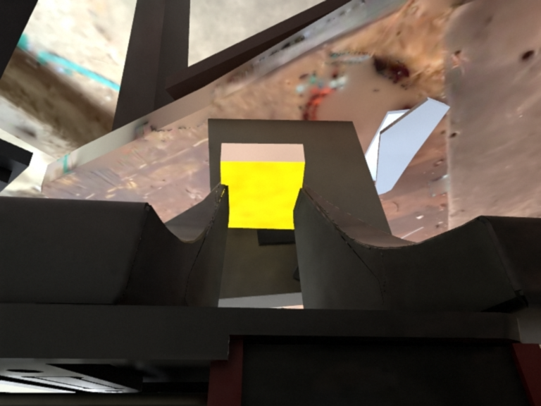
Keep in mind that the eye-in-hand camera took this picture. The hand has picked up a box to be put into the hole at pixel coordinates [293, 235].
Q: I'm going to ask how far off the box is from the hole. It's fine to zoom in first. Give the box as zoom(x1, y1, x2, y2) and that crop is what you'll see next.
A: zoom(120, 80, 350, 310)
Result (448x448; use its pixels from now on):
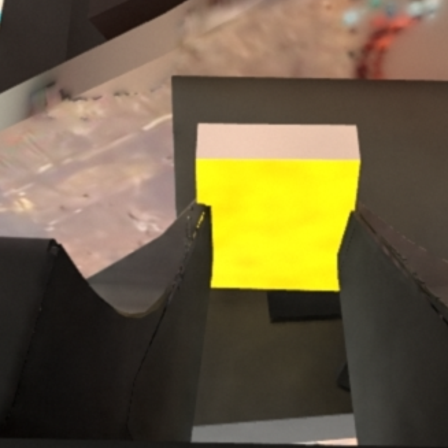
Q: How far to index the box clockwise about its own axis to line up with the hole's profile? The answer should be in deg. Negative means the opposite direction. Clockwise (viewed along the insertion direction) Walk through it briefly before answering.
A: Across its leading end, its midline runs from (199, 271) to (343, 276)
Matched to the hole, that would run from (199, 277) to (342, 270)
So it's rolled about 5° clockwise
Answer: -5
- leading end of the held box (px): (272, 273)
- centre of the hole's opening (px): (338, 303)
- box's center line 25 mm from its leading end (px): (283, 220)
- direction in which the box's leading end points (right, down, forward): [-0.13, 0.53, 0.84]
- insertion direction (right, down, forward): [-0.14, 0.53, 0.83]
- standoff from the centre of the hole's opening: 8.8 mm
